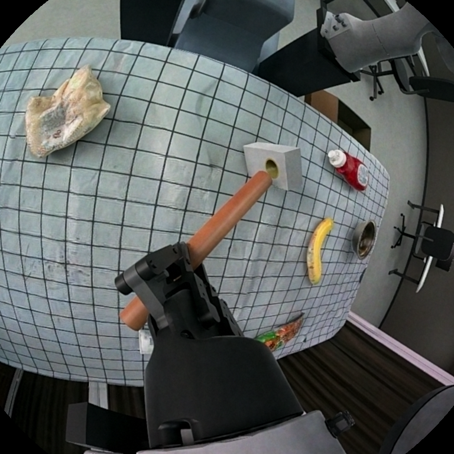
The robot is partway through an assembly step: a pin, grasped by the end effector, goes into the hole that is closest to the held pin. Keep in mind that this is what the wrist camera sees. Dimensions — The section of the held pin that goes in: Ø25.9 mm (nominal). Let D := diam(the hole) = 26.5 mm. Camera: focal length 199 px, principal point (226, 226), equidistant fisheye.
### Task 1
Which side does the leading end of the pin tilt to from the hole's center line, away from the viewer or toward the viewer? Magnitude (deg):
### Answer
12 degrees away
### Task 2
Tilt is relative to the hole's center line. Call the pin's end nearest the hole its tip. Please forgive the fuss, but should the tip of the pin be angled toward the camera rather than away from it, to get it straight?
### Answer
Yes
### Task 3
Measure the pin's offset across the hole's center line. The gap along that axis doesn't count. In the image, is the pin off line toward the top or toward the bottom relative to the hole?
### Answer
Toward the bottom
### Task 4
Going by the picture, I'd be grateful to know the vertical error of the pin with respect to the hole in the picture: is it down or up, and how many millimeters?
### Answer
Down, 9.5 mm
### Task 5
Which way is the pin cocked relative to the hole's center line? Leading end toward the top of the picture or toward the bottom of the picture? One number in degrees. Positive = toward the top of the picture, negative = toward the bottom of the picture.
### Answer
19
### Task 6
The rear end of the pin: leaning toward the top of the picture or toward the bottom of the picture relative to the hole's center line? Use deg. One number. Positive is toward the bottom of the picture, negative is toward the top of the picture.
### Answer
19
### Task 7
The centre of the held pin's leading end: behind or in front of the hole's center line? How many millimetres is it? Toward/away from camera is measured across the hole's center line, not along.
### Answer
Can't tell exactly from this view: somewhere between 14.0 mm in front and 3.0 mm in front. I'd look again from closer, or from another side.
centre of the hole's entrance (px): (271, 168)
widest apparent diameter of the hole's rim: 19 px
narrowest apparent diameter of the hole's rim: 11 px
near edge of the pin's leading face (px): (270, 175)
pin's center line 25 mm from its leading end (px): (254, 188)
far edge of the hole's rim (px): (266, 170)
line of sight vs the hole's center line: 55 degrees
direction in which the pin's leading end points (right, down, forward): [0.62, -0.68, 0.39]
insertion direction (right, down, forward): [0.87, -0.40, 0.29]
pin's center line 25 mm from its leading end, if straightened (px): (249, 184)
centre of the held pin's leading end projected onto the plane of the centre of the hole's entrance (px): (275, 174)
